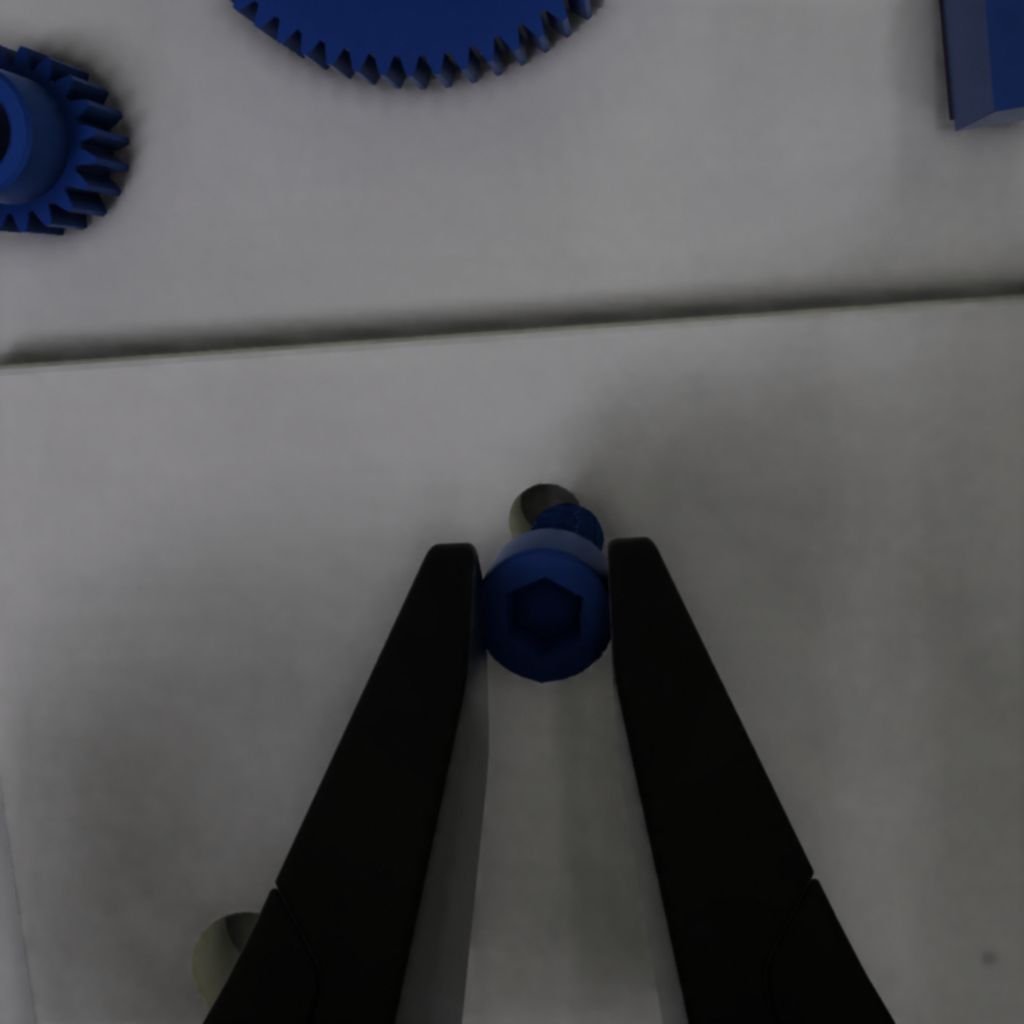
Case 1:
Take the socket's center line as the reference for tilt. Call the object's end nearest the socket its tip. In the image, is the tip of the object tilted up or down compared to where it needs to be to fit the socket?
up
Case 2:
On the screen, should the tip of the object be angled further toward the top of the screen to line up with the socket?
No
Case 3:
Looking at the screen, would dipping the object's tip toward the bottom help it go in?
Yes
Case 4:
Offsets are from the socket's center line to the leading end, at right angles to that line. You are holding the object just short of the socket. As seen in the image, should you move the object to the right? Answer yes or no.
No
